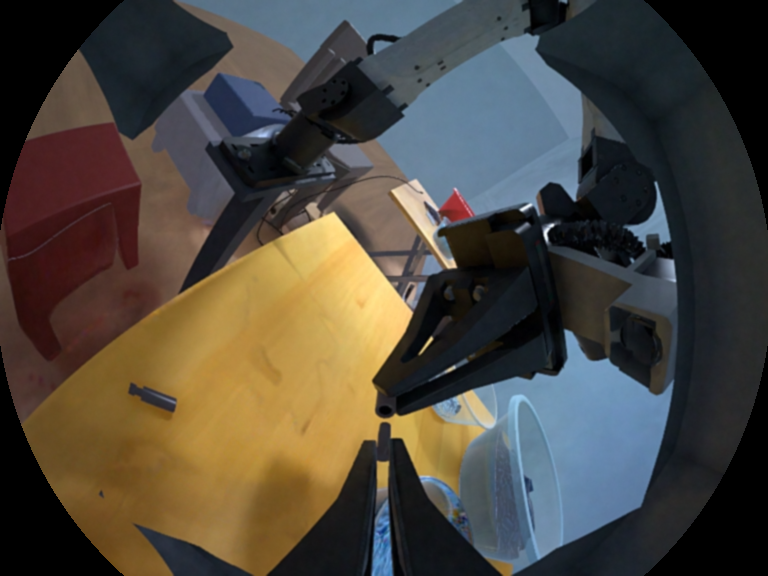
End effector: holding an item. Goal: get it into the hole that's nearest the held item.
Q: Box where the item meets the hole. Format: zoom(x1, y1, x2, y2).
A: zoom(320, 390, 420, 490)
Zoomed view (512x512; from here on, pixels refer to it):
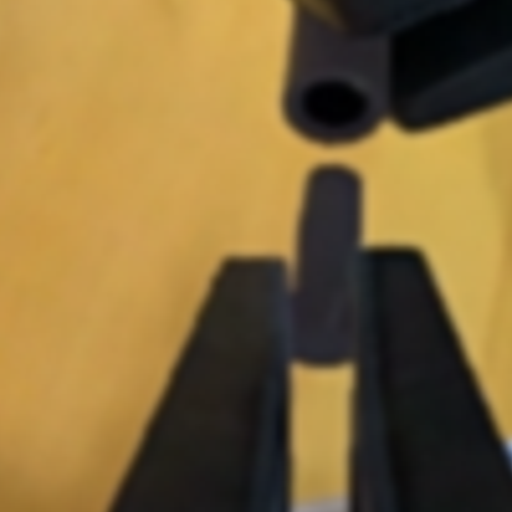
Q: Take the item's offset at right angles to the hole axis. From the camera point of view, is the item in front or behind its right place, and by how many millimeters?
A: Behind, 4.3 mm
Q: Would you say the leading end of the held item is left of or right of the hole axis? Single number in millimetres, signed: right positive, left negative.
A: 0.5
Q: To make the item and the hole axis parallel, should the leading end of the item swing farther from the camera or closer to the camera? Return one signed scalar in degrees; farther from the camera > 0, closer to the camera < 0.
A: 10
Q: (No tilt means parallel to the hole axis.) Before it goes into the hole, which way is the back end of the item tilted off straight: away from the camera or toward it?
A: The back end is tilted 10° away from the camera.
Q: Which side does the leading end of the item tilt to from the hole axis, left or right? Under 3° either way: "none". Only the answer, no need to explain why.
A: none
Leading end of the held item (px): (334, 179)
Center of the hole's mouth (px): (333, 108)
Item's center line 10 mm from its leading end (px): (325, 281)
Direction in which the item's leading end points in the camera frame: [0.07, -0.41, 0.91]
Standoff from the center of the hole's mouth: 3.8 mm
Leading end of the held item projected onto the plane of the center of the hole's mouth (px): (336, 147)
